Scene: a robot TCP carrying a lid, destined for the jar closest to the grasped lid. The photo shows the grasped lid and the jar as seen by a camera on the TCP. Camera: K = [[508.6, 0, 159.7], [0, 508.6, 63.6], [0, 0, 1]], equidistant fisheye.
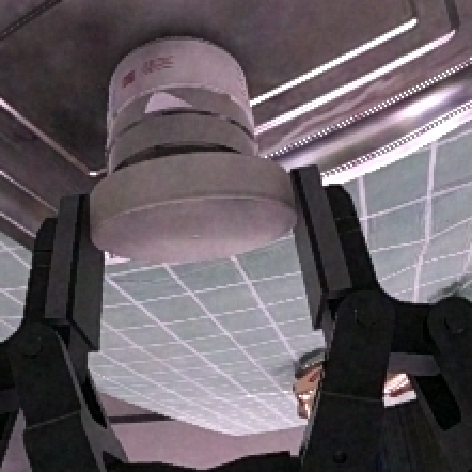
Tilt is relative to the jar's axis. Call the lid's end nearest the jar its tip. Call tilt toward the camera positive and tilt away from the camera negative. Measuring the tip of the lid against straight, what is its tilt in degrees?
+13°

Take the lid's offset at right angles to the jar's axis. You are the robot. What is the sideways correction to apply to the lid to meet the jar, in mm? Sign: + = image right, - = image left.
-1.8 mm

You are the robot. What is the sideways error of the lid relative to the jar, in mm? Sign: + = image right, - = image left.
+1.8 mm

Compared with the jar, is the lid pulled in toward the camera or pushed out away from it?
Pulled in

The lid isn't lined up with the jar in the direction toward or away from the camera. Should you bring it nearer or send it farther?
Farther

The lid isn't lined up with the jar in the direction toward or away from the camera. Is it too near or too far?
Too near
